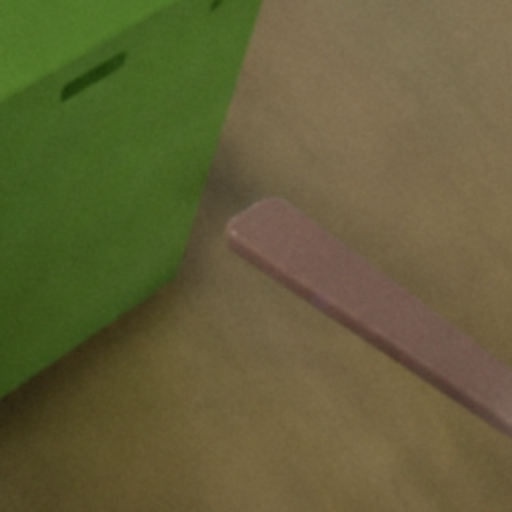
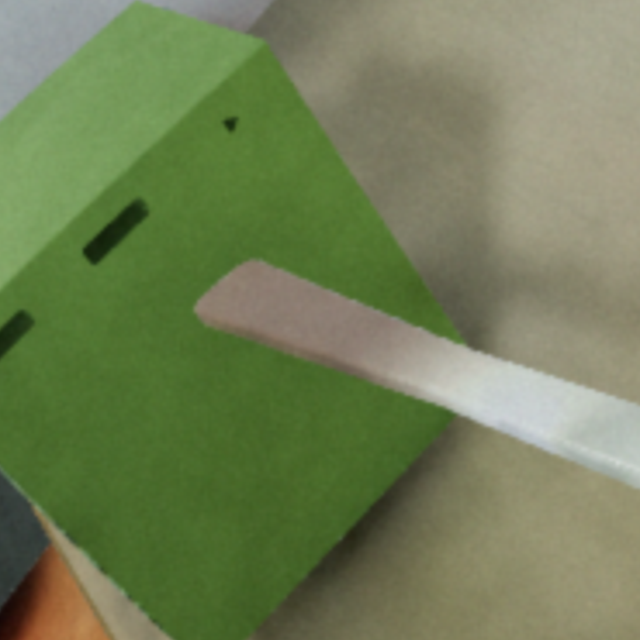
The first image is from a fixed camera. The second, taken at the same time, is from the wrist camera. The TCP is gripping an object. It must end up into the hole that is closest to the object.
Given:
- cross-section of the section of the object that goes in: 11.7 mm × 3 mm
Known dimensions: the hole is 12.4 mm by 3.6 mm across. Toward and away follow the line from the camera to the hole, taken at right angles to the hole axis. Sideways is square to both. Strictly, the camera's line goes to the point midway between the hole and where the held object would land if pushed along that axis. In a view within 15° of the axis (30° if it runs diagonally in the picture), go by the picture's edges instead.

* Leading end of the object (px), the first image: x=244, y=215
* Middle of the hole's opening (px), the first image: x=93, y=76
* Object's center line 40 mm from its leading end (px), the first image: x=480, y=382
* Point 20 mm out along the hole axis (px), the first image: x=195, y=166
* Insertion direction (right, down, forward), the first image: [-0.71, -0.63, 0.32]
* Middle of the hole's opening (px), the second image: x=116, y=231
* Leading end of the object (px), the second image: x=223, y=288
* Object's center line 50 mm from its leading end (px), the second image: x=413, y=361
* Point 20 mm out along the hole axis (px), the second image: x=175, y=265
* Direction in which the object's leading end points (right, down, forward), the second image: [-0.68, -0.18, 0.71]
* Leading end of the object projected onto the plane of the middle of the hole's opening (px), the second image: x=134, y=237
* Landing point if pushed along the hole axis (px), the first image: x=98, y=85
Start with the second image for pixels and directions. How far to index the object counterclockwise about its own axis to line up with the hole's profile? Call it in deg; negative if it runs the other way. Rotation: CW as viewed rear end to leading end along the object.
+5
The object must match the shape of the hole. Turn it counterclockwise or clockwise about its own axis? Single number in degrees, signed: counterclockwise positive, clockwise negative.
+5
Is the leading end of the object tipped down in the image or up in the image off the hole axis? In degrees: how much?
Down, 4°
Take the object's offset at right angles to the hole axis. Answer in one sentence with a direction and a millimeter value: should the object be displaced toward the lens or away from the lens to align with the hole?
It should be displaced 3 mm toward the lens.
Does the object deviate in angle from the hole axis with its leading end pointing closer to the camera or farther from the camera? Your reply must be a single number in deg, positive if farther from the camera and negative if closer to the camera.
+6
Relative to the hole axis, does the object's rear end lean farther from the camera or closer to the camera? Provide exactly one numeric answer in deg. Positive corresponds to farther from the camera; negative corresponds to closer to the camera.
-6
